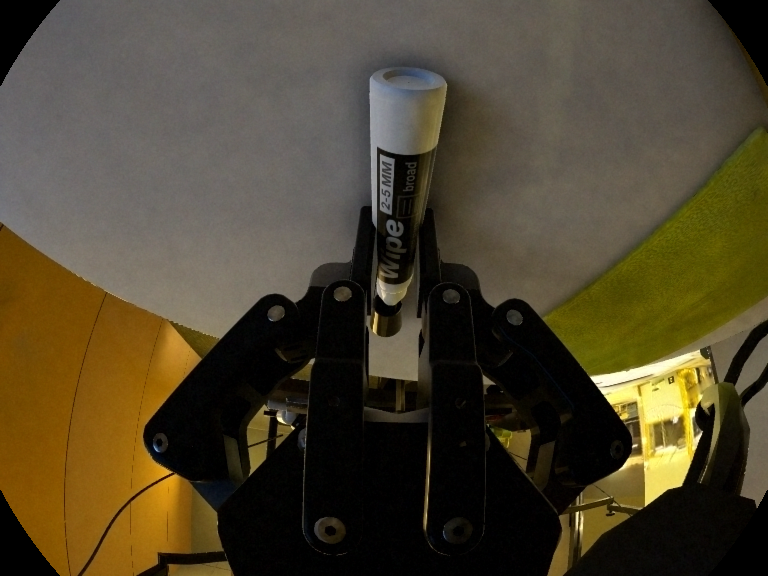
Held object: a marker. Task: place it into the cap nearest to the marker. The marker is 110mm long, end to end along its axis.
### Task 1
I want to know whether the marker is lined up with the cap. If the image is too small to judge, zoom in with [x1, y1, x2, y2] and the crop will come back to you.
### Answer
[340, 240, 440, 340]
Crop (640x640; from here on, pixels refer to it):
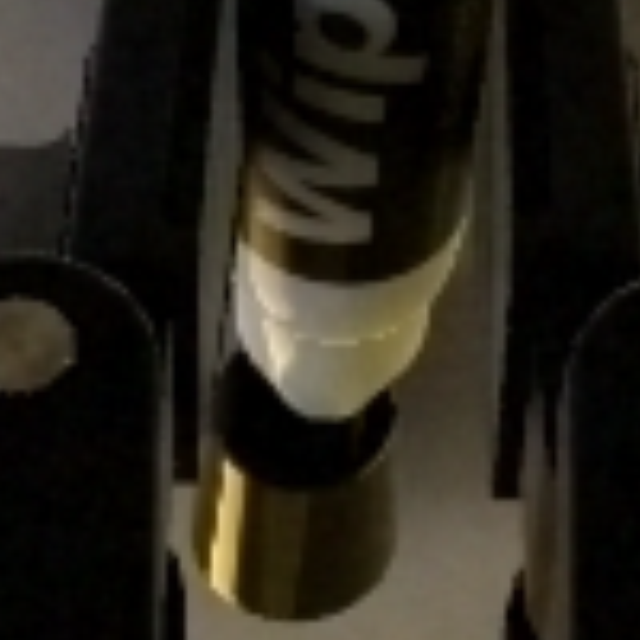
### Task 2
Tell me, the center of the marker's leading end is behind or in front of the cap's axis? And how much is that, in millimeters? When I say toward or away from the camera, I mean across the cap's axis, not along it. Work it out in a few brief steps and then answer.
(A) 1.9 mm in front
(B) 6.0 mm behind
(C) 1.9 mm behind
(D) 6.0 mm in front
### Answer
Leading end at [326, 374], cap at [303, 407]
Gap along the axis ≈ 2.2 mm
Pushed straight in, it lands at [324, 388]
Its miss has a component of 20.8 px away from the viewer
Scale that way ≈ 10.85 px/mm
Offset = 20.8 / 10.85 = 1.9 mm
Final answer: C
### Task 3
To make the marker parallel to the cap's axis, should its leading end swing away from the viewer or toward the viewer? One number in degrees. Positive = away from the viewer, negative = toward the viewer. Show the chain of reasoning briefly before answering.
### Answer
Leading end at [326, 374]
30 mm back along its center line: [345, 163]
If it were straight, that would be at [347, 156]
The difference has a component of 6.8 px toward the viewer
At about 12.15 px/mm, that's 6.8 / 12.15 = 0.6 mm
Its back end leans asin(0.6 / 30) = 1° that way, so its leading end points away from the viewer
Final answer: -1
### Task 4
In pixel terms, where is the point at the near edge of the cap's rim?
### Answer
[295, 488]
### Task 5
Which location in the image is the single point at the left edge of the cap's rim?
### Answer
[212, 398]
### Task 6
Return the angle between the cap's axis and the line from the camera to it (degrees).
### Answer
28°
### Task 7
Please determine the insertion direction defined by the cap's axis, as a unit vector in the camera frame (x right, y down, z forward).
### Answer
[-0.03, 0.52, 0.86]
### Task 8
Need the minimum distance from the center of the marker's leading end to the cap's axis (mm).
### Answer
2.5 mm
